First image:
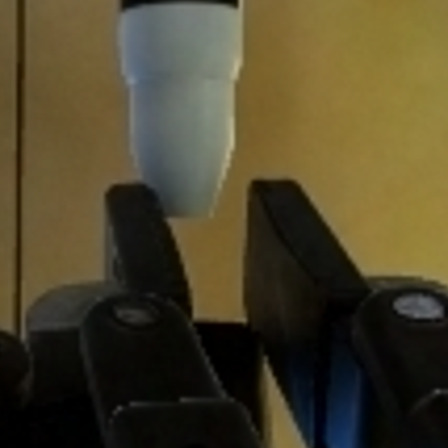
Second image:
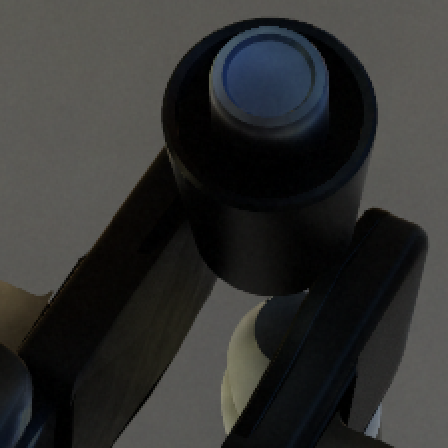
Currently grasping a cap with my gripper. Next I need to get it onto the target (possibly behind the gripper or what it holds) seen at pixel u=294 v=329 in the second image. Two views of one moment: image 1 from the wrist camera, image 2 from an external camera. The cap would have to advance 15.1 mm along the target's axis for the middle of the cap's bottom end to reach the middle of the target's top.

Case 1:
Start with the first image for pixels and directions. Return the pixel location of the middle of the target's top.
x=183, y=217

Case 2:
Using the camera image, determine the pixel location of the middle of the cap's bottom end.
x=205, y=327

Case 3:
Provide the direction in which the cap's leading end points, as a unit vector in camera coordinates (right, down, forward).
[-0.01, -1.00, 0.07]

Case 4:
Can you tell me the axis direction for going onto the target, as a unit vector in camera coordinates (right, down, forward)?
[0.00, -0.99, 0.15]

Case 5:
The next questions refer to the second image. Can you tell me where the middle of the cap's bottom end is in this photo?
x=273, y=225

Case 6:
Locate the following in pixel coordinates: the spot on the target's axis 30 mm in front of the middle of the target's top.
x=284, y=226

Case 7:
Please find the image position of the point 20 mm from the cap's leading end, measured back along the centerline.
x=270, y=130

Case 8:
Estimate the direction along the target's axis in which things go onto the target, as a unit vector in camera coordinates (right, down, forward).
[0.01, 0.26, 0.97]

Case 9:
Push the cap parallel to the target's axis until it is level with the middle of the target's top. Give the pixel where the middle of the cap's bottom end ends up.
x=278, y=276

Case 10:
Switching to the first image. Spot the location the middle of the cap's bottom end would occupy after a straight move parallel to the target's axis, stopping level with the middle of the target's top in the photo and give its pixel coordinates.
x=204, y=218

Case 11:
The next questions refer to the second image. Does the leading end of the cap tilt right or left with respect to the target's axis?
Left

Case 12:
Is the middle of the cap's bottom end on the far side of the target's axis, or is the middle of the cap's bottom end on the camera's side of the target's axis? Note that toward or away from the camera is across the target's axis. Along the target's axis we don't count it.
Far side

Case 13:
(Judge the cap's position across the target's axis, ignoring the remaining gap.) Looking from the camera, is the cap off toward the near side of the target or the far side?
Far side

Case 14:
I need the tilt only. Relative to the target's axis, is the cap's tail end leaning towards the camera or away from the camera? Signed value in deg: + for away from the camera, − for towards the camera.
4

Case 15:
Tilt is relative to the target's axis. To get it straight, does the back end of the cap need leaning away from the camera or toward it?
Toward the camera

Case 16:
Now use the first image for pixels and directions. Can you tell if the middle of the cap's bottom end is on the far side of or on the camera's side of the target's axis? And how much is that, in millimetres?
4.9 mm to the far side
